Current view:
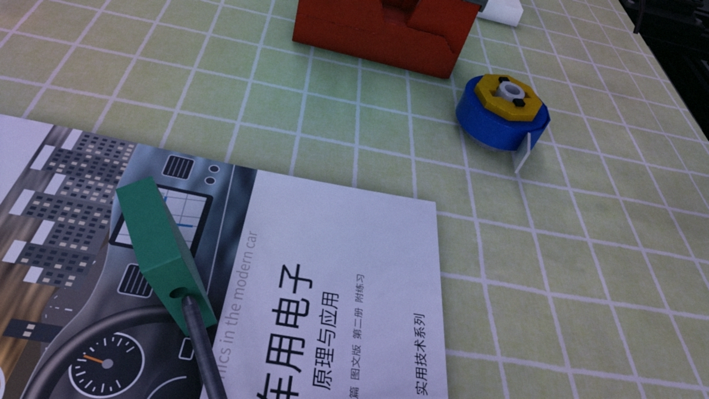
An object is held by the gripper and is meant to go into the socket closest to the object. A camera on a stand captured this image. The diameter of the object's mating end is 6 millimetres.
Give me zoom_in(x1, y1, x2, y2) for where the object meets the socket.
zoom_in(150, 270, 260, 380)
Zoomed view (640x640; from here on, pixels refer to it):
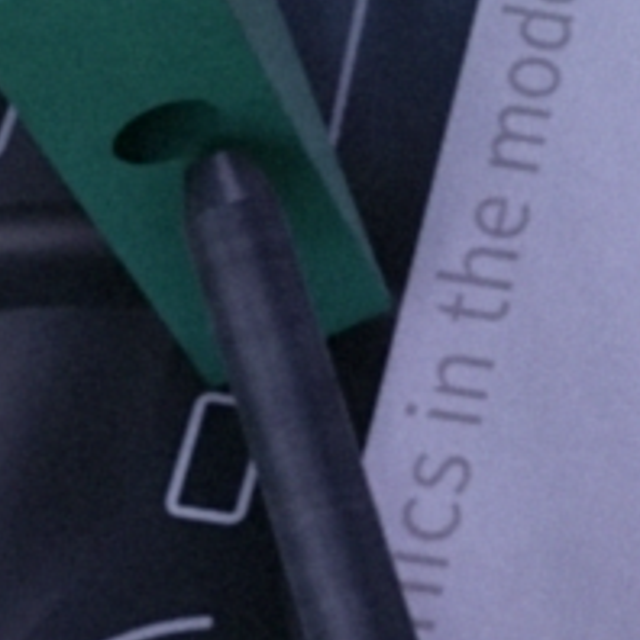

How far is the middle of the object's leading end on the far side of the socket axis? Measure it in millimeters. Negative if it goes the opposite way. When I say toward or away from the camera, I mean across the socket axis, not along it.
2.1

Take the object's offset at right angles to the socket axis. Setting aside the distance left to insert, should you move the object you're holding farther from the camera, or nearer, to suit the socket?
Nearer

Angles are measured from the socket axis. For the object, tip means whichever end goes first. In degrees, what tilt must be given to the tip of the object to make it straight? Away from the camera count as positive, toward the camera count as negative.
+14°

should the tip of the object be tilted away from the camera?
yes

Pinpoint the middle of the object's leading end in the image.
(215,163)

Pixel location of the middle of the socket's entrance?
(167,132)

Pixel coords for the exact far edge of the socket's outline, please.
(176,158)

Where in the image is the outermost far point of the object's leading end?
(219,173)

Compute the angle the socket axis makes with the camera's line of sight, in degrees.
59

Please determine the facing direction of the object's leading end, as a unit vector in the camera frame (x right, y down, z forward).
[-0.39, -0.86, 0.34]

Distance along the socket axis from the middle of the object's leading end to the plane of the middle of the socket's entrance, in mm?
2.1 mm

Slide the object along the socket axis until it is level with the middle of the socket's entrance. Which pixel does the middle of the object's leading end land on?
(205,136)
